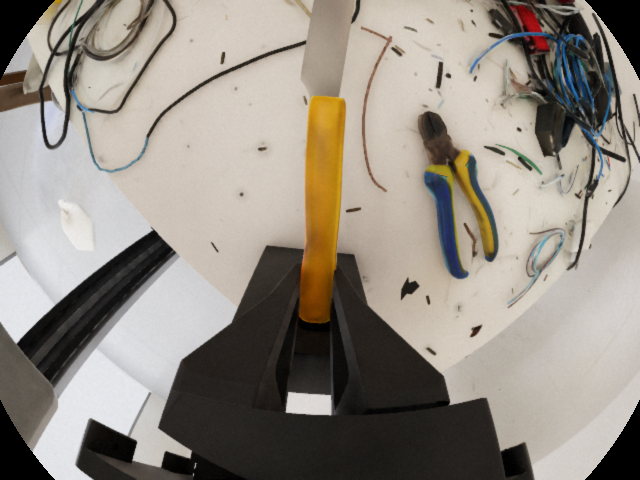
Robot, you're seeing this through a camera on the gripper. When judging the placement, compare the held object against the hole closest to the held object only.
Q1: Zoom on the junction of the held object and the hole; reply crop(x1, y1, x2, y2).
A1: crop(240, 170, 410, 340)
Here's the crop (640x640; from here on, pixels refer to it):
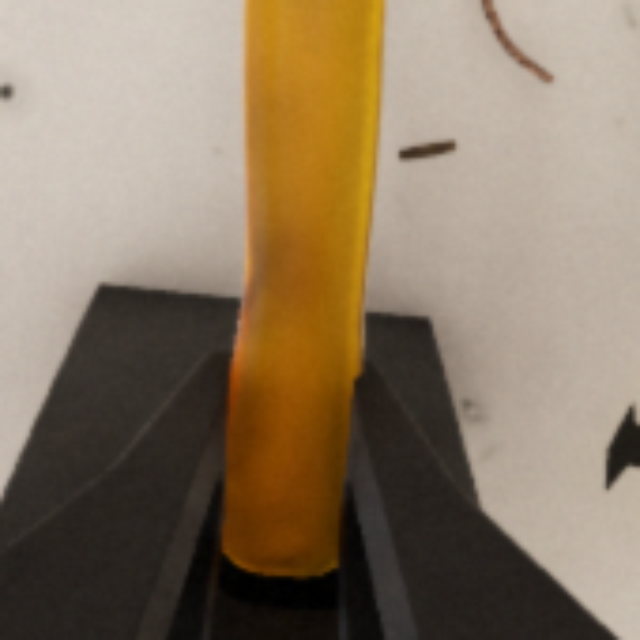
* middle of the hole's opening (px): (284, 578)
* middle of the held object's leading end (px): (283, 562)
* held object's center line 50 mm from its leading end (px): (304, 218)
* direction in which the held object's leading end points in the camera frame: [-0.06, 0.92, 0.40]
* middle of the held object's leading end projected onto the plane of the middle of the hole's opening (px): (281, 577)
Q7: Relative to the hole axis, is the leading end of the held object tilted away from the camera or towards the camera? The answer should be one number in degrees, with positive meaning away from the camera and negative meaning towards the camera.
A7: 0.3
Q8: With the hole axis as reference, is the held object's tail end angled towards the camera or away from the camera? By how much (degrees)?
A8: towards, 0.3°
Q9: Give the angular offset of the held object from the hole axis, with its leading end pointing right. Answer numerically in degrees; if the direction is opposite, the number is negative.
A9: 3.2
